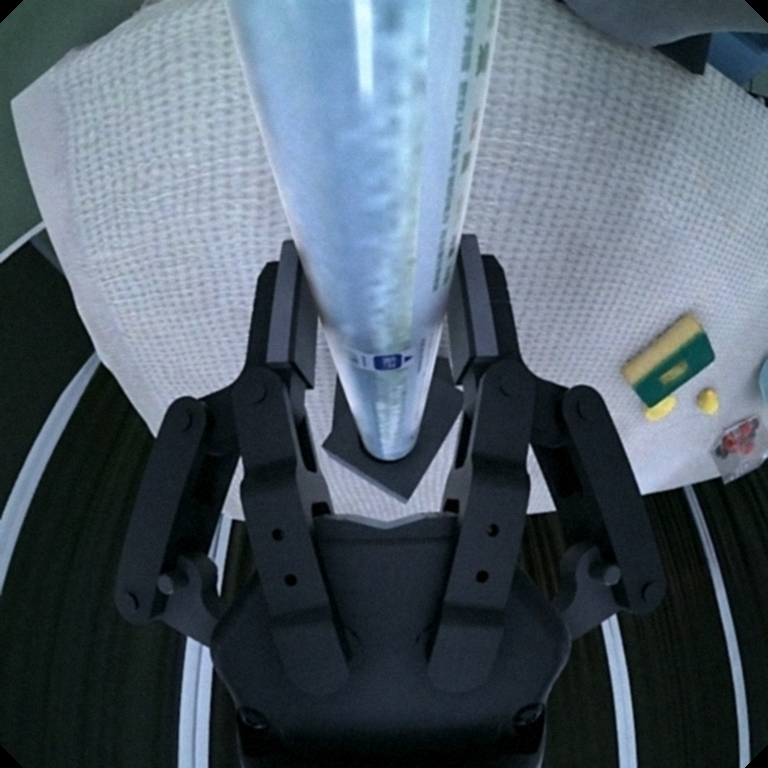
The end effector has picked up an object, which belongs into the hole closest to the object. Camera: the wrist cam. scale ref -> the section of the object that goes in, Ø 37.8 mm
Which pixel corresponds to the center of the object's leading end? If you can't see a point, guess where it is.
(389,433)

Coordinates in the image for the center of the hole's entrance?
(386,434)

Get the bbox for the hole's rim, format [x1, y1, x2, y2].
[356, 407, 415, 463]

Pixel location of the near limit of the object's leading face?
(388,460)

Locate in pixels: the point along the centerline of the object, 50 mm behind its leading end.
(388,410)

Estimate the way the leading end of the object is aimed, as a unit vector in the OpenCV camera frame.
[0.03, 0.38, 0.92]

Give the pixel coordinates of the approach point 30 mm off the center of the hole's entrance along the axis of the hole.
(386,421)

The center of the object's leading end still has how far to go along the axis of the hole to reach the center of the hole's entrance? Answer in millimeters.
Unclear at this size: probably 0 to 23 mm. A closer look would help.

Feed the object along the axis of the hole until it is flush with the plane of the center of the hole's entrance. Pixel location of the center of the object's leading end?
(389,434)

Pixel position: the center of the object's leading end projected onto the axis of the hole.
(386,433)

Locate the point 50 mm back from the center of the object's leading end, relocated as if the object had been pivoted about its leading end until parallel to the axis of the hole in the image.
(390,409)

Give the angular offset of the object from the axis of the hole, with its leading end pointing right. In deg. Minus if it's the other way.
1

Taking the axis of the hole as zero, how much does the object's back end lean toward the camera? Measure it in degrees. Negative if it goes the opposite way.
1
